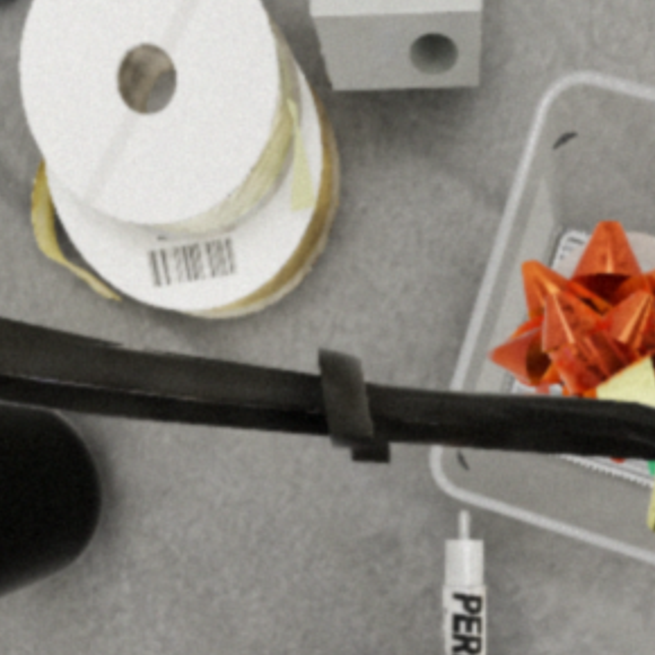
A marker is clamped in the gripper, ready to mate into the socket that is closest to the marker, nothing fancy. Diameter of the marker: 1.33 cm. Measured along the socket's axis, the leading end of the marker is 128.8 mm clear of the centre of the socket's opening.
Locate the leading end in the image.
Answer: x=464, y=510
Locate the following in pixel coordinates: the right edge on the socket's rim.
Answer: x=458, y=54
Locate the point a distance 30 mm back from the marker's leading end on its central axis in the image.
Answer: x=463, y=612
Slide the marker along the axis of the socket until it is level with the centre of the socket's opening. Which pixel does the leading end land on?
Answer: x=460, y=100
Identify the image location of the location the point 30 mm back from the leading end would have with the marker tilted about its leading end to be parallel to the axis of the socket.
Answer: x=465, y=612
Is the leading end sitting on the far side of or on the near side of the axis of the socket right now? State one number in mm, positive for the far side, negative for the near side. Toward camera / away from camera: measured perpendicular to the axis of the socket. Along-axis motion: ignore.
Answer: 17
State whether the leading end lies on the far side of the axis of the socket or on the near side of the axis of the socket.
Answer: Far side
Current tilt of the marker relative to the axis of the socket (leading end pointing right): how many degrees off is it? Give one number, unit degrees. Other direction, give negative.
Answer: 1
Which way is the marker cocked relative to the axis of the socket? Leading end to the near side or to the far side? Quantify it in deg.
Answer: 0°
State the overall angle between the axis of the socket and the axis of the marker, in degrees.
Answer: 1°
